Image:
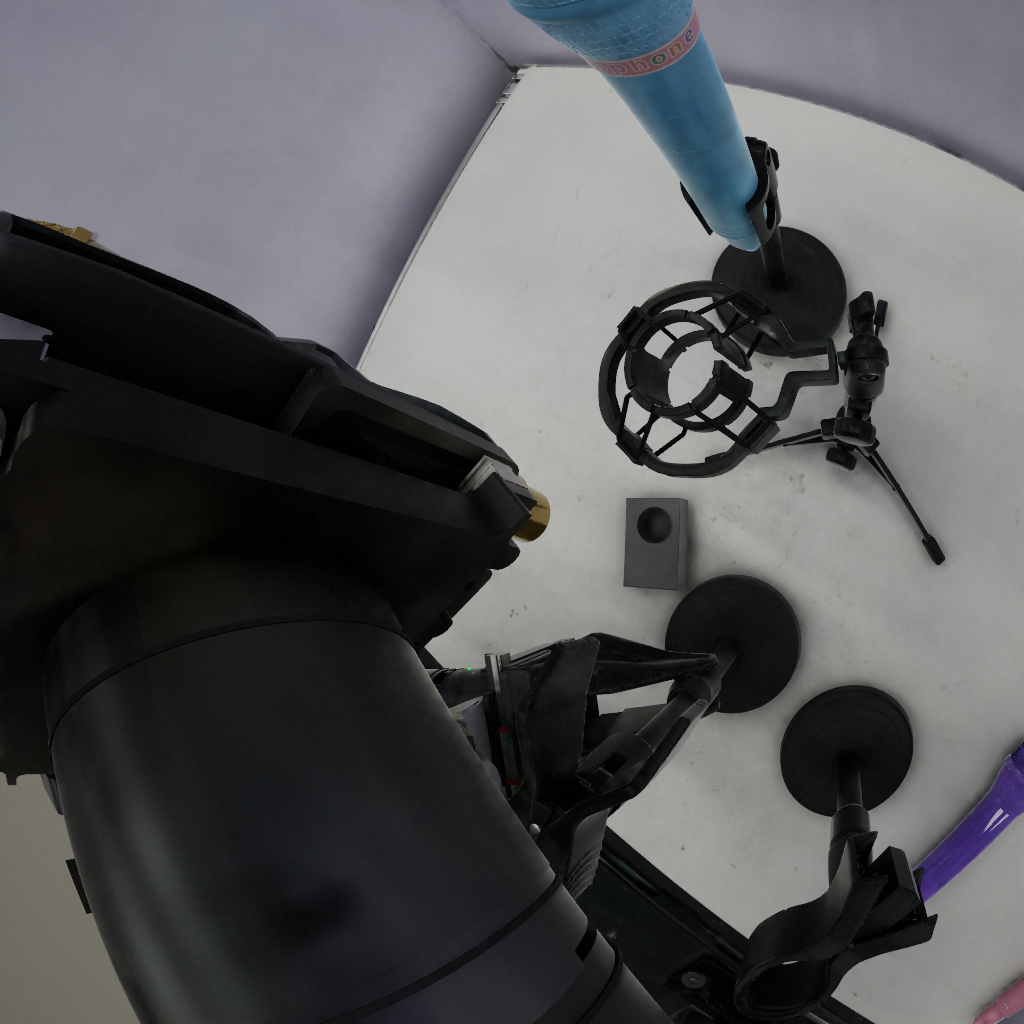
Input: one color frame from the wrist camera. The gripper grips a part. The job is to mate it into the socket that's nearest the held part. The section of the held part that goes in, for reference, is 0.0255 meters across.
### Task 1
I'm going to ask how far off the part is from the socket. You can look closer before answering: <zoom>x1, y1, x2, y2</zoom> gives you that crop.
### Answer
<zoom>480, 400, 710, 630</zoom>
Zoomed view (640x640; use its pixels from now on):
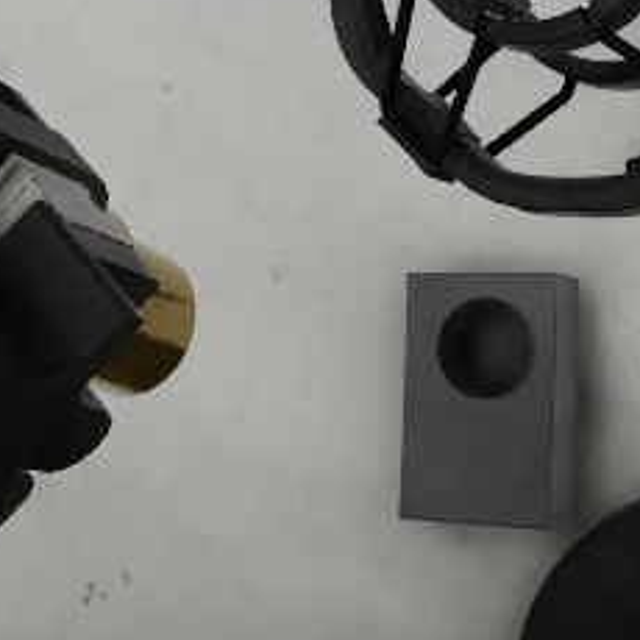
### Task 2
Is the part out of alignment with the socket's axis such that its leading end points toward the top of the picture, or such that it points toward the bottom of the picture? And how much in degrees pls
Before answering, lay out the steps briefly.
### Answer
Leading end at (136, 324)
10 mm back along its center line: (100, 309)
If it were straight, that would be at (103, 322)
The difference has a component of 12.9 px toward the top of the picture
At about 6.22 px/mm, that's 12.9 / 6.22 = 2.1 mm
Its back end leans asin(2.1 / 10) = 12° that way, so its leading end points toward the bottom of the picture
=> down, 12 degrees
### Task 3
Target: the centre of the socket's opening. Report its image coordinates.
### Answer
(484, 348)
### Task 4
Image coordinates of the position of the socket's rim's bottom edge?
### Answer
(482, 399)
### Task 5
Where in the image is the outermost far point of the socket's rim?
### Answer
(437, 346)
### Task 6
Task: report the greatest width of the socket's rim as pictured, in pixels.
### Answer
102 px
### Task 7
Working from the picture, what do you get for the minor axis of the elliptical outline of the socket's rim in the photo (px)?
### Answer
95 px
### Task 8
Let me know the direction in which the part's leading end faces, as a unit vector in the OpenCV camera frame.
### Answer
[0.61, 0.25, 0.75]
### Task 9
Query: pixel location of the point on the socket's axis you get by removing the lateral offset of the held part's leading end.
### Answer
(143, 332)
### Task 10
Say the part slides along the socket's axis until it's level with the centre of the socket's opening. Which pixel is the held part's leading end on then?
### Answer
(480, 343)
